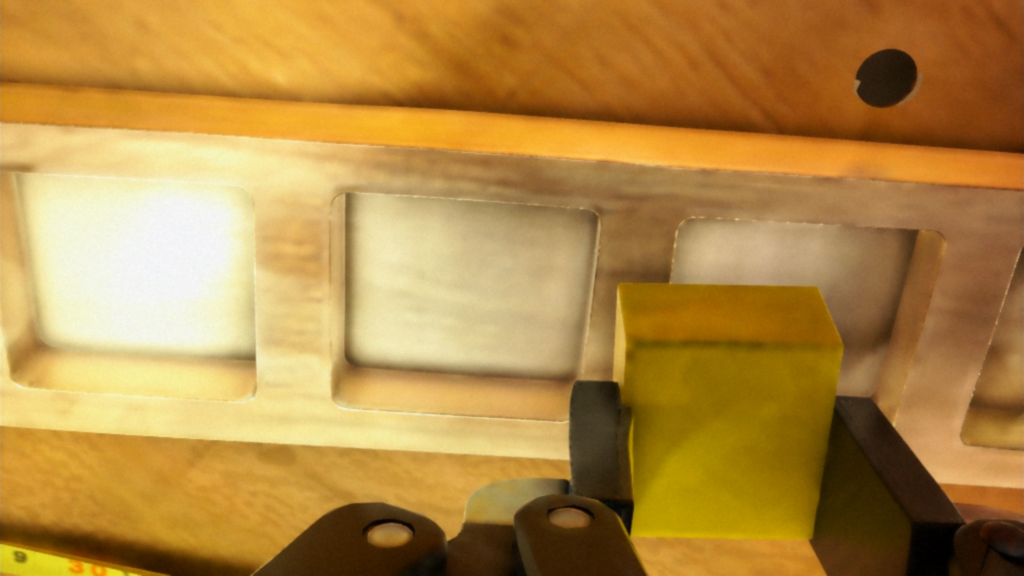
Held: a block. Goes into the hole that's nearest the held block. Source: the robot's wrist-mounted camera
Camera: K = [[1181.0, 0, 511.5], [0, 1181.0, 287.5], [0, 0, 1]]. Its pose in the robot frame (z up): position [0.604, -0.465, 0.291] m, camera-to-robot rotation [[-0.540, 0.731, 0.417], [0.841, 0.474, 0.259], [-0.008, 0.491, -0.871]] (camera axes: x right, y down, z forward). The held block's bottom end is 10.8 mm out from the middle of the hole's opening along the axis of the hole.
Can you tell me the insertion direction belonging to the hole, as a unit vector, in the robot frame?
[0.00, 0.00, -1.00]

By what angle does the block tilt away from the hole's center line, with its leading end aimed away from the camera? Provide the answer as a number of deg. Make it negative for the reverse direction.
+2

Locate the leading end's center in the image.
[708, 380]

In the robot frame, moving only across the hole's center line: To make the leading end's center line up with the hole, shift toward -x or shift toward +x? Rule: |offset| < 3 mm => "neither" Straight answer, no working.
-x

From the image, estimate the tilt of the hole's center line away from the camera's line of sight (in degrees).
34 deg

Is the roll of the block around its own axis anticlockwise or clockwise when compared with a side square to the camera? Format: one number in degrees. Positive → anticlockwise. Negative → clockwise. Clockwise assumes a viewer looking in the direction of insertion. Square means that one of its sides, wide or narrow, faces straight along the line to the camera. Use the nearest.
-17

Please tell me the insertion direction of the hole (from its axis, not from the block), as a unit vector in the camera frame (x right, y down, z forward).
[0.01, -0.49, 0.87]

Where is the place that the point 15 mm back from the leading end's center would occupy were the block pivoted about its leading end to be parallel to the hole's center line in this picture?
[723, 442]

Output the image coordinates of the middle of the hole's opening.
[790, 334]

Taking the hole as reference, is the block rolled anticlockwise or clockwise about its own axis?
Anticlockwise

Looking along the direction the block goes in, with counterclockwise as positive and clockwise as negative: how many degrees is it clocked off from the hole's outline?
3°

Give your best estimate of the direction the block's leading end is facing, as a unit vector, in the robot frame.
[0.02, 0.02, -1.00]

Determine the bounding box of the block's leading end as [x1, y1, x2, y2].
[607, 281, 819, 471]

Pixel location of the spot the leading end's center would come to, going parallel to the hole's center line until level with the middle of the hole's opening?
[698, 341]

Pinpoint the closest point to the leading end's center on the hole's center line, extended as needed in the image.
[804, 373]

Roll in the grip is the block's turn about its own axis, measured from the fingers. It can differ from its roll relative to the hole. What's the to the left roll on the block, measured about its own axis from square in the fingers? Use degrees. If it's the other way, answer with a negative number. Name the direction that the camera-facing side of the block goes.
+3

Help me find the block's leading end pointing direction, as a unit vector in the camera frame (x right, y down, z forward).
[0.01, -0.47, 0.88]
